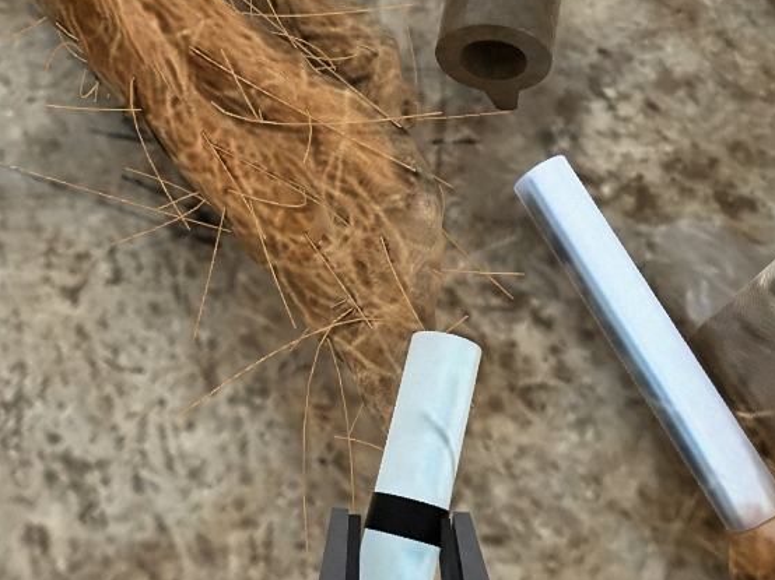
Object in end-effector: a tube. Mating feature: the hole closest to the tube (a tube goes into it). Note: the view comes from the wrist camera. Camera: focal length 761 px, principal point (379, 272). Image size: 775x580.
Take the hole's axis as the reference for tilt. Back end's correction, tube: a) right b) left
a
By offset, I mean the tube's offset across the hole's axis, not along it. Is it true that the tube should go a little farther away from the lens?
Yes
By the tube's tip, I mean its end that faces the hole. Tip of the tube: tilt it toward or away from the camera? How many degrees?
Toward, 3°
